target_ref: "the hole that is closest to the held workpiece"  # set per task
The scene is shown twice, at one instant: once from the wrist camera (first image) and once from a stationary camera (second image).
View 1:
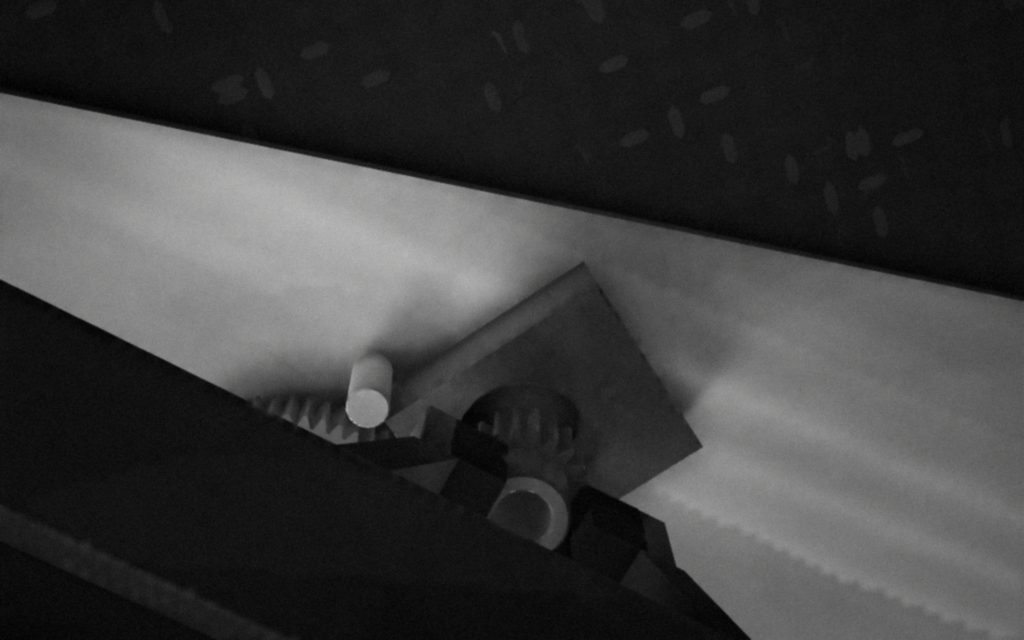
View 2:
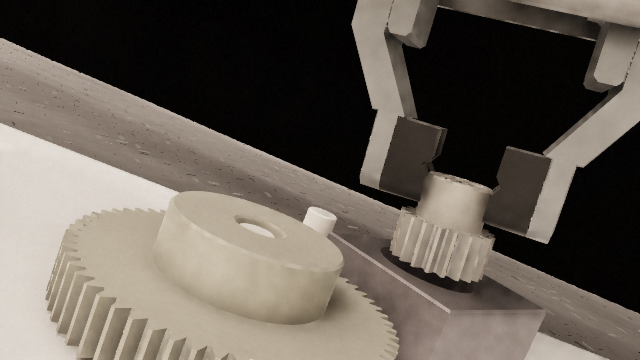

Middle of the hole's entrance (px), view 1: (521, 445)
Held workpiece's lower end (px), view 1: (522, 466)
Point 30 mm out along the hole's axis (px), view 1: (539, 524)
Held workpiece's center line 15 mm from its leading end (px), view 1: (522, 503)
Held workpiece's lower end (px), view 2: (434, 262)
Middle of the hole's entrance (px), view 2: (426, 268)
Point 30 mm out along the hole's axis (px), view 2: (475, 154)
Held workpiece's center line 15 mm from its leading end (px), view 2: (453, 203)
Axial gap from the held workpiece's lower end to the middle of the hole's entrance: 2.8 mm
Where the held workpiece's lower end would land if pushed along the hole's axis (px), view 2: (430, 273)
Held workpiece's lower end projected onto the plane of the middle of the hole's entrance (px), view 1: (521, 459)
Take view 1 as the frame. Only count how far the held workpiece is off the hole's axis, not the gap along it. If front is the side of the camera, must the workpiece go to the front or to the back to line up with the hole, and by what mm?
To the front, 2.8 mm.
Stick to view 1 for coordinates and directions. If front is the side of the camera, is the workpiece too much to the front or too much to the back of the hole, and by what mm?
Too much to the back, 2.8 mm.
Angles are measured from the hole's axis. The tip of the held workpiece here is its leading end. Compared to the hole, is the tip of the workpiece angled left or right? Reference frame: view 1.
Right.
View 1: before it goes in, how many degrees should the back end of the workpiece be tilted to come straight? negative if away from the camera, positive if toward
-2°
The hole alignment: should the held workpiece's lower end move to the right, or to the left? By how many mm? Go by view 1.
0.7 mm right
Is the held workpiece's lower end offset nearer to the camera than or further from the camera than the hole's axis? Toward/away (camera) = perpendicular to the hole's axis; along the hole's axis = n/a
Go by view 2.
Nearer
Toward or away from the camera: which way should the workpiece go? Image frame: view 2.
Away from the camera
